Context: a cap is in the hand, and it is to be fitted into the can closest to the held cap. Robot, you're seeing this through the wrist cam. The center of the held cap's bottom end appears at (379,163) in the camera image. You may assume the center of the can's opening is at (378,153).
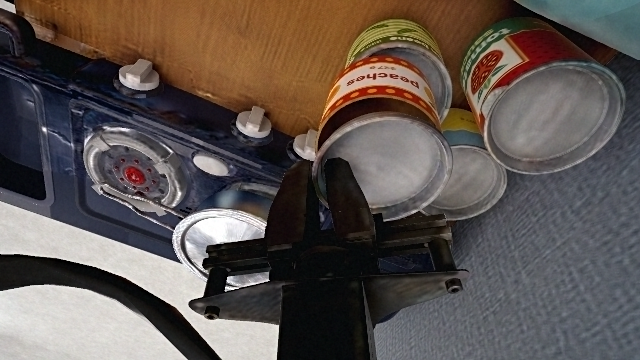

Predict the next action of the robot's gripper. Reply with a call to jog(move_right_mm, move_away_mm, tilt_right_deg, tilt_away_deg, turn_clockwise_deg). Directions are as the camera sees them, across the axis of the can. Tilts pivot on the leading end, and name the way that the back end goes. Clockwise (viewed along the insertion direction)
jog(-0.6, -0.2, -9, -5, 0)
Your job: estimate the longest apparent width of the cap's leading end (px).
124
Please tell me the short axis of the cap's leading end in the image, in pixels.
94
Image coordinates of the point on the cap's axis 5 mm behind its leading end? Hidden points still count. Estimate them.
(380,170)
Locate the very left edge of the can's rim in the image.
(317,153)
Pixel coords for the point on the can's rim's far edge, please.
(377,200)
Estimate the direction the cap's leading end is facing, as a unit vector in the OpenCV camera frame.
[-0.04, -0.66, 0.75]
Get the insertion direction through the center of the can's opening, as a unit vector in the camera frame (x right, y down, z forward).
[0.14, -0.61, 0.78]
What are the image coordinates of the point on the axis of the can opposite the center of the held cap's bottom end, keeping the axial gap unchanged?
(377,163)
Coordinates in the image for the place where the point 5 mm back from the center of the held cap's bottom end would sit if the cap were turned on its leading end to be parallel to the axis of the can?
(378,169)
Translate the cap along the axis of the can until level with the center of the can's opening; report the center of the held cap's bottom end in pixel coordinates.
(379,153)
